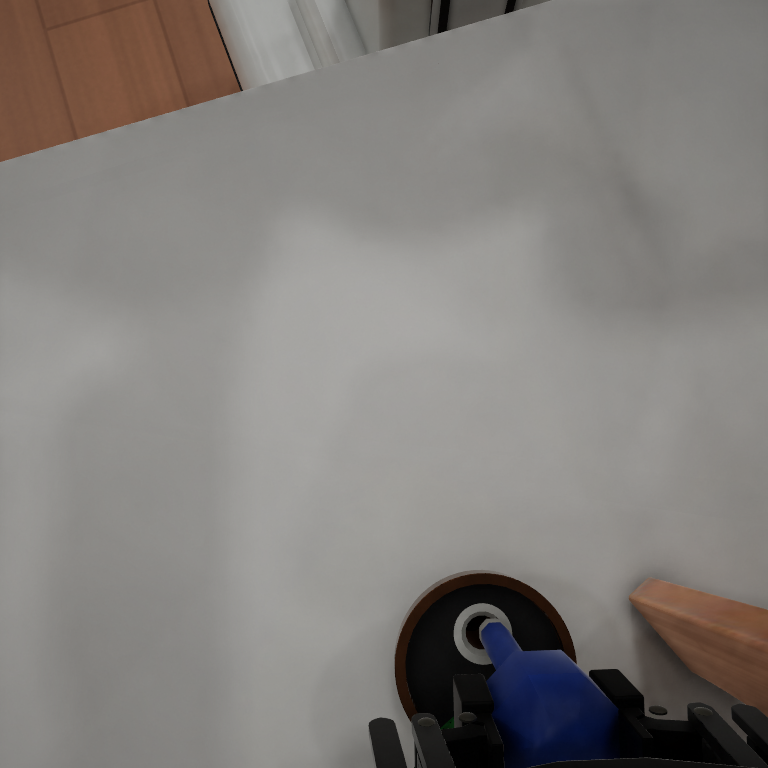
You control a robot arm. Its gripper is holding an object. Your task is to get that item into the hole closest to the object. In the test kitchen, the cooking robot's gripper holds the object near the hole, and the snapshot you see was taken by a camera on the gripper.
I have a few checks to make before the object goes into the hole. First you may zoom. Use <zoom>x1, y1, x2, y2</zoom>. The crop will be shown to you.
<zoom>430, 590, 530, 690</zoom>
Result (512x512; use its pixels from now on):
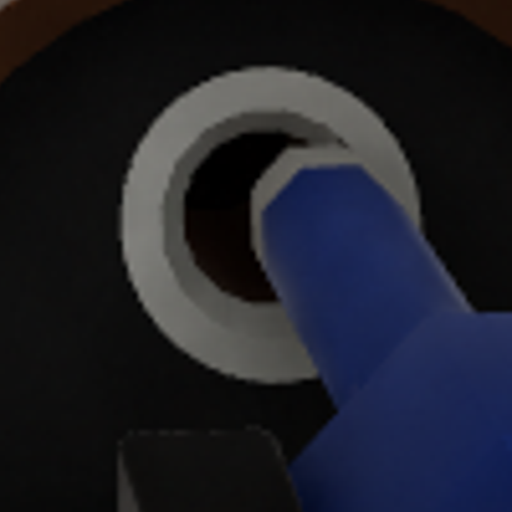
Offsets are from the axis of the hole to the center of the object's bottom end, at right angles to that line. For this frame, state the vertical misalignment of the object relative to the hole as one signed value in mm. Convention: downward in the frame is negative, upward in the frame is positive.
+1.7 mm
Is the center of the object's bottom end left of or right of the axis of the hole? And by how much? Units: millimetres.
Right, 2.9 mm
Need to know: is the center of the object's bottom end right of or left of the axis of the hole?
Right
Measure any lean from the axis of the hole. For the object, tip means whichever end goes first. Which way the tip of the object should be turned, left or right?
It should be turned to the right.
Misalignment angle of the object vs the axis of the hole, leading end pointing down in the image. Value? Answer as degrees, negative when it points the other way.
-7
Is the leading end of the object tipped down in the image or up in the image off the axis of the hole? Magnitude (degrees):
Up, 7 degrees
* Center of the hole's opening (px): x=271, y=224
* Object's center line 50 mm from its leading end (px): x=484, y=489
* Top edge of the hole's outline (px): x=268, y=116
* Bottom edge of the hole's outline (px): x=273, y=332
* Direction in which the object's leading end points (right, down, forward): [-0.04, 0.04, 1.00]
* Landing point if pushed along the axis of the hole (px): x=309, y=200
